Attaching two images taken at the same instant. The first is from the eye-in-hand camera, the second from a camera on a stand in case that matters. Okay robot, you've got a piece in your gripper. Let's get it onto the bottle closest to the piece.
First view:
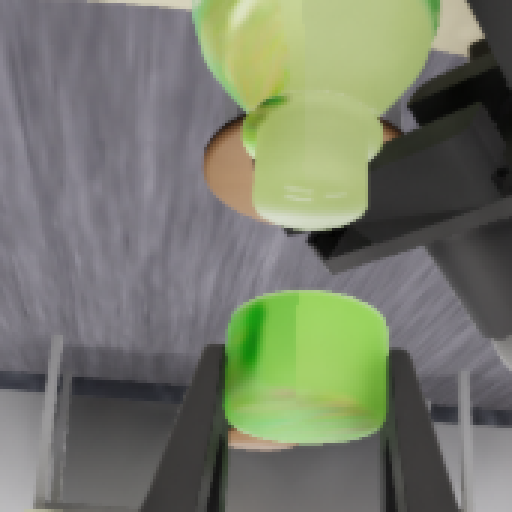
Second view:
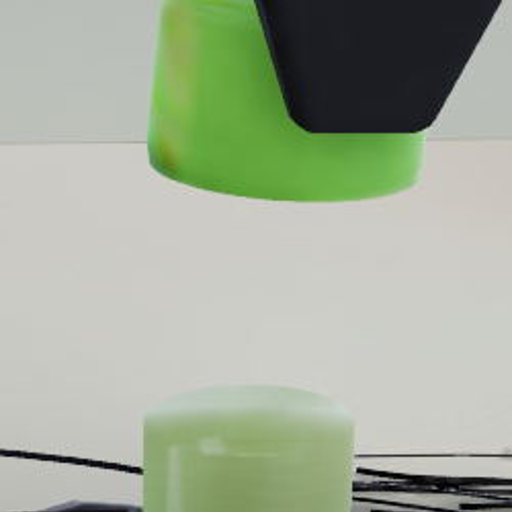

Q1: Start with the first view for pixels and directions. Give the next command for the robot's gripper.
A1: Swing the piece's back end 3.8 degrees farther from the camera, pivoting on its leading end. Move the piece 0.0033 m farther from the camera. Then slide it straight on.
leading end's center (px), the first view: (308, 327)
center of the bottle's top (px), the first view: (310, 202)
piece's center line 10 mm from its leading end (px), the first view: (306, 377)
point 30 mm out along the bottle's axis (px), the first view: (307, 337)
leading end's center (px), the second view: (283, 167)
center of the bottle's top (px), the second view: (249, 419)
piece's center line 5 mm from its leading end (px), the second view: (287, 121)
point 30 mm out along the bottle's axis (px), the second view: (253, 163)
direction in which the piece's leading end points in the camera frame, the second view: [-0.04, 0.91, 0.41]
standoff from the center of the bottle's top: 0.0293 m
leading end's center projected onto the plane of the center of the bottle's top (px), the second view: (277, 417)
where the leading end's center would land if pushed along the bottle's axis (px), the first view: (310, 194)
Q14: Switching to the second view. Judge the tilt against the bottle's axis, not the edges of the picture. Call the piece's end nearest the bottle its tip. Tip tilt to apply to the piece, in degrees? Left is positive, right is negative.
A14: -3.5°
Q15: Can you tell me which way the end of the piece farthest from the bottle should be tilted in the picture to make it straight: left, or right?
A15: Left
